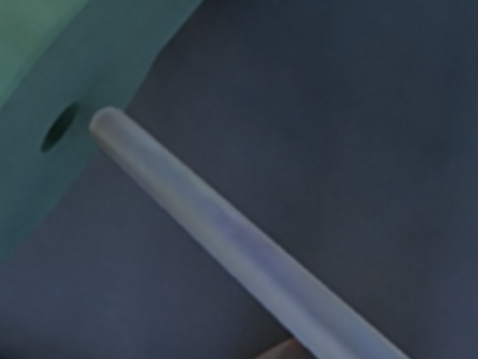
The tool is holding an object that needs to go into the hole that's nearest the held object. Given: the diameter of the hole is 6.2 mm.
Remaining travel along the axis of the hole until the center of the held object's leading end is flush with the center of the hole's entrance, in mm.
2 mm
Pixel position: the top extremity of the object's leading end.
(110, 100)
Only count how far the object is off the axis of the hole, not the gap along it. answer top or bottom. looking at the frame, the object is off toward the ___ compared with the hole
top
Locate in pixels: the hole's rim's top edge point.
(78, 101)
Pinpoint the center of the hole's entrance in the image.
(60, 127)
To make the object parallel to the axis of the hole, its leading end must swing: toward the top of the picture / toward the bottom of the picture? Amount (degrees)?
6 degrees down
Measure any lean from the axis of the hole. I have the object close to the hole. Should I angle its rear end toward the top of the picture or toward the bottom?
Top
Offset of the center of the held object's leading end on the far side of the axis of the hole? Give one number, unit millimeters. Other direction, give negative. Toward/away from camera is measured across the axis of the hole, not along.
3
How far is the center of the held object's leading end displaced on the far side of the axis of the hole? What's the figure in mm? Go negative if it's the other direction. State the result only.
3
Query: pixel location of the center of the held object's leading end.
(96, 115)
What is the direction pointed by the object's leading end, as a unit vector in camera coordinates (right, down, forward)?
[-0.69, -0.64, 0.35]
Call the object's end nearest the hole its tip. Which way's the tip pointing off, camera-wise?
Away from the camera.
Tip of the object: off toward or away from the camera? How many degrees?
Away, 8°
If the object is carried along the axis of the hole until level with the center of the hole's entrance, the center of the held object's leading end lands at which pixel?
(83, 105)
